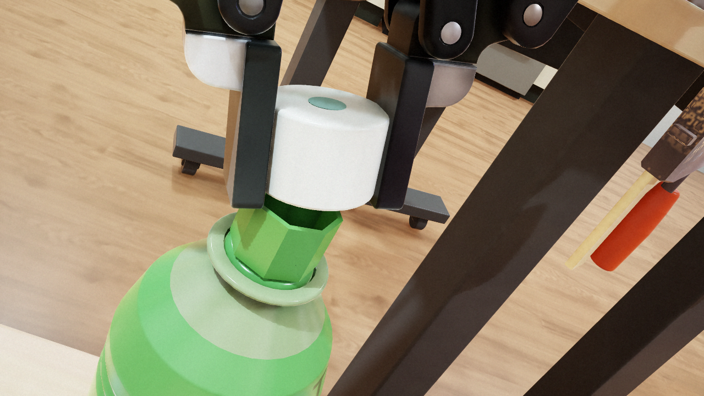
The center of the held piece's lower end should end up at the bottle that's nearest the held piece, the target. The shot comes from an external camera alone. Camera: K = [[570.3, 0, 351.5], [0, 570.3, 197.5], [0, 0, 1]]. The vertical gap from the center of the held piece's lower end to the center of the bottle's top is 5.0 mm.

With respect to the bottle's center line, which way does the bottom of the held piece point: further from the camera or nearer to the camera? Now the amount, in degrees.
nearer, 6 deg

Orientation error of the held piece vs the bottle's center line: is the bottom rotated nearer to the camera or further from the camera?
nearer

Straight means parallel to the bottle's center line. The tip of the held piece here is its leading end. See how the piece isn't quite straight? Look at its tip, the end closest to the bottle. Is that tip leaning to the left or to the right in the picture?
Right

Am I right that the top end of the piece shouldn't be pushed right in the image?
No

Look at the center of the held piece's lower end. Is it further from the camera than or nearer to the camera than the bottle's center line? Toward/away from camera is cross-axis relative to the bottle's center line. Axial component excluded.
further

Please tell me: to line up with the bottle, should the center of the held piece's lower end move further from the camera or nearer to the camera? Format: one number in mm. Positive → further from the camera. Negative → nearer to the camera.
-2.3

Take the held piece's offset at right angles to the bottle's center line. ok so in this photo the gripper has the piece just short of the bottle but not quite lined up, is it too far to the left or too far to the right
too far to the right

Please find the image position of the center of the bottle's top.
(298, 200)

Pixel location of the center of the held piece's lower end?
(313, 183)

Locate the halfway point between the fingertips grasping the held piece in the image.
(311, 192)

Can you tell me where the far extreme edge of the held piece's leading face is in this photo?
(326, 162)

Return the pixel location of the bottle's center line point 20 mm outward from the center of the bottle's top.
(331, 135)

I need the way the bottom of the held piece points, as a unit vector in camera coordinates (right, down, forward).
[-0.18, 0.89, 0.43]

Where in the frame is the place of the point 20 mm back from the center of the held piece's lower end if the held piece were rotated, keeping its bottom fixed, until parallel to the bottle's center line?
(348, 117)

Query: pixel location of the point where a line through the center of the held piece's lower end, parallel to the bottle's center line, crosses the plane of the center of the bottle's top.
(306, 198)
